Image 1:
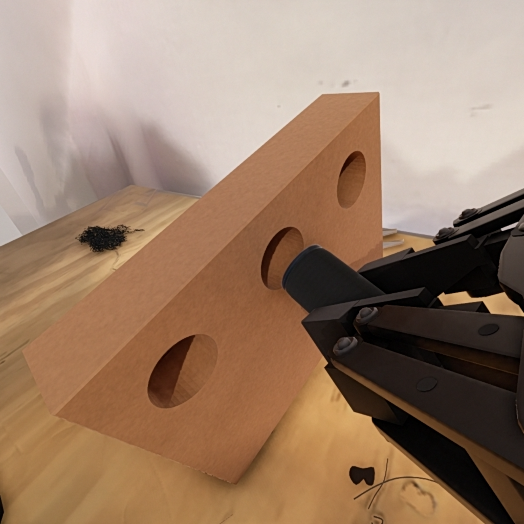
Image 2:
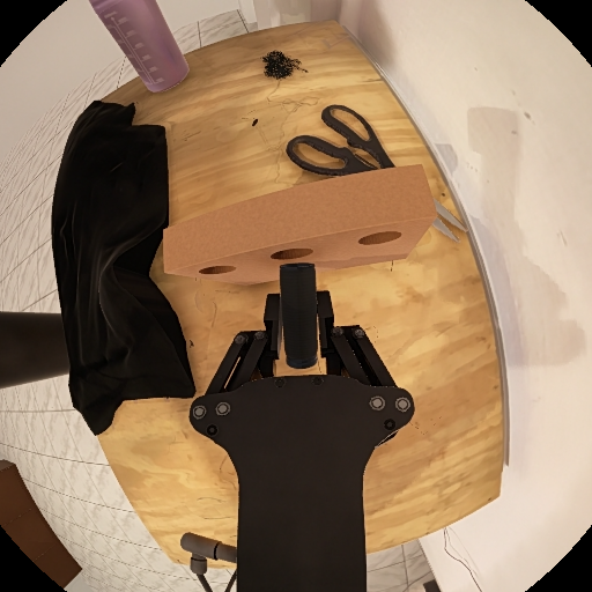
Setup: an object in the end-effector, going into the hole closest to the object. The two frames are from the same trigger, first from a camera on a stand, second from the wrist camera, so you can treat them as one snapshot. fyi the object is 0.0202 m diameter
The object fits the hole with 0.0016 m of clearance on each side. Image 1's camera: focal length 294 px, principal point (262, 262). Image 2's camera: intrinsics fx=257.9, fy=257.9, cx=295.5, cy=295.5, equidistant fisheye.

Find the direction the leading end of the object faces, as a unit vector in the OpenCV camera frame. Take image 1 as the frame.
[-0.67, -0.59, 0.45]
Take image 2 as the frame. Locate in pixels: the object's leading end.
(297, 265)
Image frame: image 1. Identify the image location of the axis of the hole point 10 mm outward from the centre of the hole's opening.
(307, 268)
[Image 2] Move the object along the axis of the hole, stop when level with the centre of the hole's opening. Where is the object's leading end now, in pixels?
(295, 254)
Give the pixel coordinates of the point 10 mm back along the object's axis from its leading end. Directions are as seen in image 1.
(322, 285)
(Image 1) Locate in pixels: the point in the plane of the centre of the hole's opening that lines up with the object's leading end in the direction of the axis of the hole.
(288, 261)
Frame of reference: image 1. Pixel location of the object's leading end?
(301, 267)
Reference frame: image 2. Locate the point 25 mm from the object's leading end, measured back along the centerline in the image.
(299, 308)
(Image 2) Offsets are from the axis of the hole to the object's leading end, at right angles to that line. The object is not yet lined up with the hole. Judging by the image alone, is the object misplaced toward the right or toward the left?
Toward the right
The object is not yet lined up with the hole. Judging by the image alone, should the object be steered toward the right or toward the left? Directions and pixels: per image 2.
Toward the left
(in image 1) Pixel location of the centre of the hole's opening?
(283, 259)
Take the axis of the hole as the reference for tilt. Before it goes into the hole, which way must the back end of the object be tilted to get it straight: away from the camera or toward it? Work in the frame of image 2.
The back end must be tilted 18.3° toward the camera.
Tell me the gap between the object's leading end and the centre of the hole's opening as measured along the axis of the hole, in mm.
5.8
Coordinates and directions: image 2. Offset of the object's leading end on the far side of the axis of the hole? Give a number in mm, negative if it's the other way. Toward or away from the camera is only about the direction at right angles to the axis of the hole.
2.4
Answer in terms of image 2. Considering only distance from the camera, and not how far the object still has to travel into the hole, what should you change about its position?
Move it closer to the camera
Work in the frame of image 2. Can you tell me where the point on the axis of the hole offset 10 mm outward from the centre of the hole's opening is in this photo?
(294, 272)
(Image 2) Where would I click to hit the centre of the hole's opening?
(291, 254)
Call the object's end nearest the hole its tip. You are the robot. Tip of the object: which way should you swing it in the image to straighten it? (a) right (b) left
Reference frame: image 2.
b
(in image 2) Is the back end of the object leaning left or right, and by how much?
Left, 4.8°
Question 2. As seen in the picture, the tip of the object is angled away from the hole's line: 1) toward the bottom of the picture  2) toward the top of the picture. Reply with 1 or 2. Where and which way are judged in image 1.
2
